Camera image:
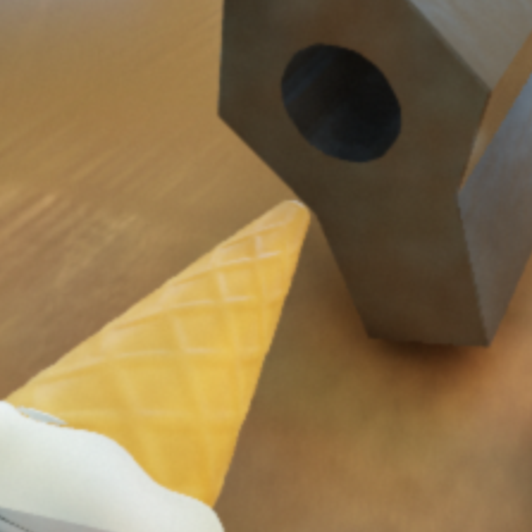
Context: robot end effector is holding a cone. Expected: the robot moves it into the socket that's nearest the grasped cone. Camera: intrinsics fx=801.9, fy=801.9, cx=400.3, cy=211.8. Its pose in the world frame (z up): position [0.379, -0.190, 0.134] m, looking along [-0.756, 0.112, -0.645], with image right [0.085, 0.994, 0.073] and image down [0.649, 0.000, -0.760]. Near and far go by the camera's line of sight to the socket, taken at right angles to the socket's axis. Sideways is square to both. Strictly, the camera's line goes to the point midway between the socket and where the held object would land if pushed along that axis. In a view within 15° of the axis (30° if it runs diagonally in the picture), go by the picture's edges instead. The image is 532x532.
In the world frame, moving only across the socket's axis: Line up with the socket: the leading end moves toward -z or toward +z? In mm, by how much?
+z, 9 mm

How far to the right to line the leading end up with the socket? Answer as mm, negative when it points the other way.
-6

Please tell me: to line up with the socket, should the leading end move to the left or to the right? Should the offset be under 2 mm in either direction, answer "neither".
left

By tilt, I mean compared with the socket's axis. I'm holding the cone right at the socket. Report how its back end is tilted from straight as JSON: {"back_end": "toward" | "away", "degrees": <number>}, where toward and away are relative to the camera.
{"back_end": "away", "degrees": 2}

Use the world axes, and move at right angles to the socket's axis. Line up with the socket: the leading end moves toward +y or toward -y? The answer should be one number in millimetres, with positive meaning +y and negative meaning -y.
-2

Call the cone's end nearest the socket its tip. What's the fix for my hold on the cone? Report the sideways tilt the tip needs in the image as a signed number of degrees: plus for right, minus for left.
3°

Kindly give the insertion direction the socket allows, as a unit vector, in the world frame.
[-0.88, 0.47, 0.00]

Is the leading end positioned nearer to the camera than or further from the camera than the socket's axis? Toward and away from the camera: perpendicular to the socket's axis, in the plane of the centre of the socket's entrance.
further

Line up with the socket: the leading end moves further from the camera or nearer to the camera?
nearer

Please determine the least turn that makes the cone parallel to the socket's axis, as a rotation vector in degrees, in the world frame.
[-2, -3, -1]
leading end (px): (298, 208)
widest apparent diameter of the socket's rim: 134 px
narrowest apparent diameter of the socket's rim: 101 px
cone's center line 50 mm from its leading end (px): (108, 464)
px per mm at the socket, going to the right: 5.8
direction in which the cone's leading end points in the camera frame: [0.37, -0.62, 0.69]
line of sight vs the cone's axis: 50 degrees
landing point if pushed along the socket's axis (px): (348, 149)
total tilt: 4 degrees
